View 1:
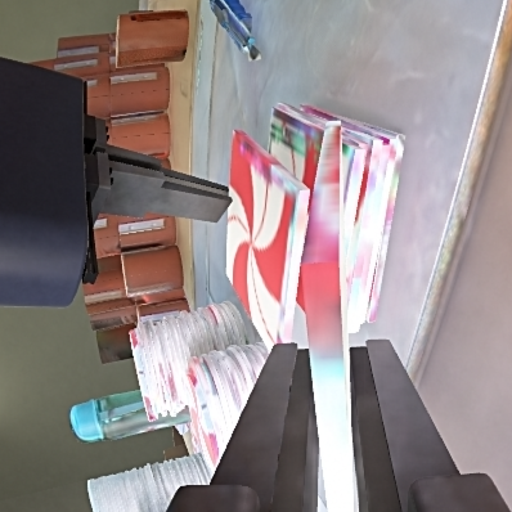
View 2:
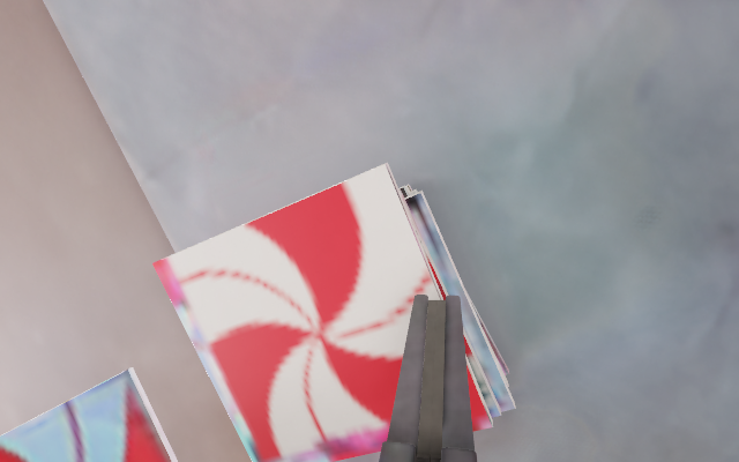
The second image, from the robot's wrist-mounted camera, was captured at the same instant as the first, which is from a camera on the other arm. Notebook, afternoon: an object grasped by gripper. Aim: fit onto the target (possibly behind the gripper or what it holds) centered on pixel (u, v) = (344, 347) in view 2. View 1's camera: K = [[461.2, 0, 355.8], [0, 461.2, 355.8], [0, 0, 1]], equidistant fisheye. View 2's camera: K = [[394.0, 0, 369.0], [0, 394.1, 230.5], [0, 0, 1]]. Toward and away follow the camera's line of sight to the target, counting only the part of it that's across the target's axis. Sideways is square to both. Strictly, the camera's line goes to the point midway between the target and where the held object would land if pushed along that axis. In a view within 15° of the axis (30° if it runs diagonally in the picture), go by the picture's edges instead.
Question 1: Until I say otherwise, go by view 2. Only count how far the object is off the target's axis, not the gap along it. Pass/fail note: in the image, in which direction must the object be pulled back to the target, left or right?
Right
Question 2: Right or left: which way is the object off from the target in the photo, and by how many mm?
Left, 11.5 mm
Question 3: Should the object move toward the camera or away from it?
away
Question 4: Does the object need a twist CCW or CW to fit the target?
It needs a 2° twist CCW.
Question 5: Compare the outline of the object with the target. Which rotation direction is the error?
Clockwise
